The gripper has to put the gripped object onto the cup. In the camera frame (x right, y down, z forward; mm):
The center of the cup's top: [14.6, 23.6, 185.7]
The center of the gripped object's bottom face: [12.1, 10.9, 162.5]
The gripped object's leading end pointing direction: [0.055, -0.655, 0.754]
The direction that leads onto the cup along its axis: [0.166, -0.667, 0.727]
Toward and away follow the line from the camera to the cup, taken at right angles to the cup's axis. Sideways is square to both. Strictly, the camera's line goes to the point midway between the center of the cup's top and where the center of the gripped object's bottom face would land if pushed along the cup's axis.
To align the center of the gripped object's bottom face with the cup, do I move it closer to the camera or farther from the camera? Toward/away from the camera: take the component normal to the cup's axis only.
farther
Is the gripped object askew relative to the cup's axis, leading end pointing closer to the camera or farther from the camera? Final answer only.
farther
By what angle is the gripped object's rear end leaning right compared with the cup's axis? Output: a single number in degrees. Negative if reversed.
+6
